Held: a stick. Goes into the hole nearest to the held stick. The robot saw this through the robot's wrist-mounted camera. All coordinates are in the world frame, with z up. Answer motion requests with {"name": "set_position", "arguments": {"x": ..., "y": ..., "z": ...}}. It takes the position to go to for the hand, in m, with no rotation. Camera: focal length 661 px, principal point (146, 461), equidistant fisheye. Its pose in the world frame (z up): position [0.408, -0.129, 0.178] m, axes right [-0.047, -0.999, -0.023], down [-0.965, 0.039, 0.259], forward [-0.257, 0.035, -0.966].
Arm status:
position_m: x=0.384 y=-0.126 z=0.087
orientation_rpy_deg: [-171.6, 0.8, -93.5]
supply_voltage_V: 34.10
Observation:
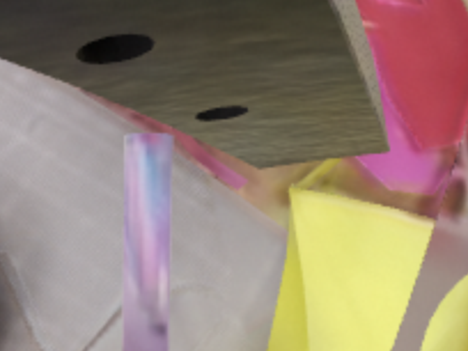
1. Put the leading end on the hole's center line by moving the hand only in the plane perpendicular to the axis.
{"name": "set_position", "arguments": {"x": 0.384, "y": -0.124, "z": 0.091}}
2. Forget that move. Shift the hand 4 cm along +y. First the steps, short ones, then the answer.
Now at x=0.384 y=-0.126 z=0.087
Move by x=0.000 y=0.040 z=0.000
x: 0.384 + 0.000 = 0.384
y: -0.126 + 0.040 = -0.086
z: 0.087 + 0.000 = 0.087
=> {"name": "set_position", "arguments": {"x": 0.384, "y": -0.086, "z": 0.087}}
